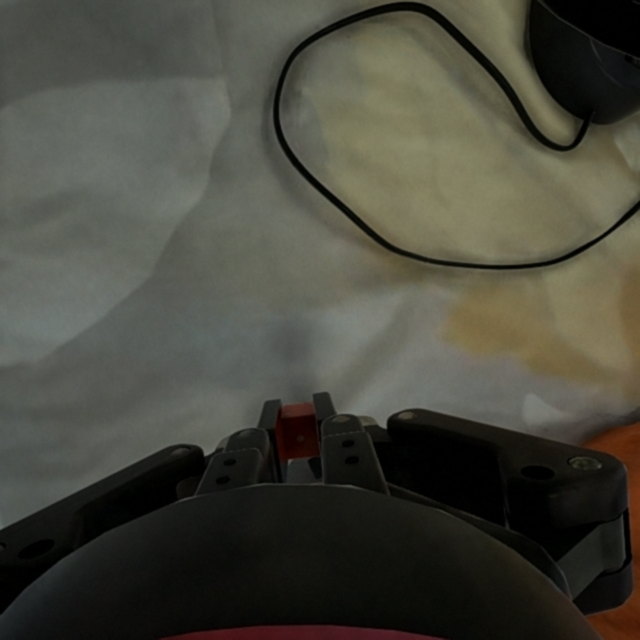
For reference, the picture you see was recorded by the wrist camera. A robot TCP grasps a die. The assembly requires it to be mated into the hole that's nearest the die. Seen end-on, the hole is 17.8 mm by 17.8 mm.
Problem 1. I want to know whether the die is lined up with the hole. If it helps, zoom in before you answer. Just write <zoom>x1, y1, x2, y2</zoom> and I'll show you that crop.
<zoom>250, 390, 390, 530</zoom>
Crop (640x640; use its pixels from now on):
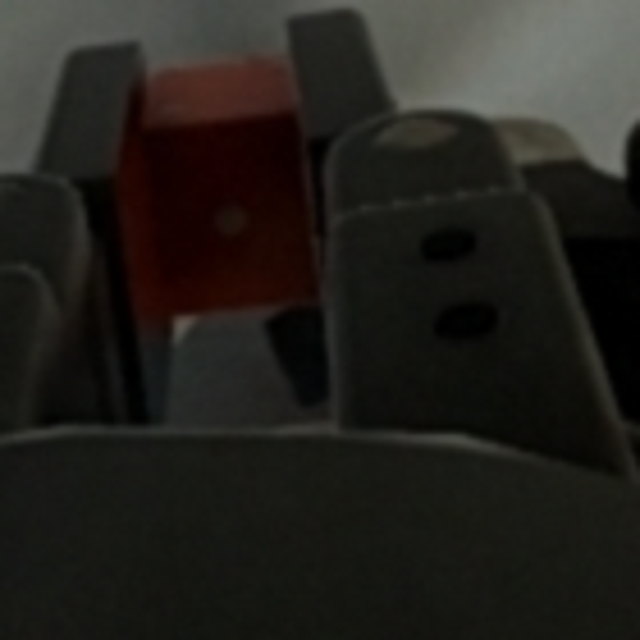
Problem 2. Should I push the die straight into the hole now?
No. Tilt the die's back end 15 degrees left, pivoting on its leading end. Turn it 17 degrees counterclockwise, as seen from its back end. Shift the die 7 mm right and 2 mm farther from the camera. Then guide it straight in.
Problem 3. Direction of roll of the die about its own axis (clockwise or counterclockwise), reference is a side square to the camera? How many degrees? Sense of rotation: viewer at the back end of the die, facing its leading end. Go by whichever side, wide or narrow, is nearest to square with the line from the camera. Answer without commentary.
clockwise, 10 degrees
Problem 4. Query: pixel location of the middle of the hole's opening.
[372, 317]
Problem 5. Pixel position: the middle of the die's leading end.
[256, 272]
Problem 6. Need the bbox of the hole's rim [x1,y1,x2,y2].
[259, 230, 496, 414]
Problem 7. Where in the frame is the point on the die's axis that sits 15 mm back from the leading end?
[229, 101]
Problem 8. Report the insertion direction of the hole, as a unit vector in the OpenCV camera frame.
[0.39, 0.90, 0.19]
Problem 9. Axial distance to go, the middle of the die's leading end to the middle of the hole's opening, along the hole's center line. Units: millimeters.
9 mm
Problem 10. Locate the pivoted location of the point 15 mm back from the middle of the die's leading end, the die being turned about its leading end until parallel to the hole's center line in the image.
[184, 117]
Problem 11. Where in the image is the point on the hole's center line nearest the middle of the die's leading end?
[331, 225]
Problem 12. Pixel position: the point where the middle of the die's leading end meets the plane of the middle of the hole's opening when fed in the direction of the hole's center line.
[299, 365]
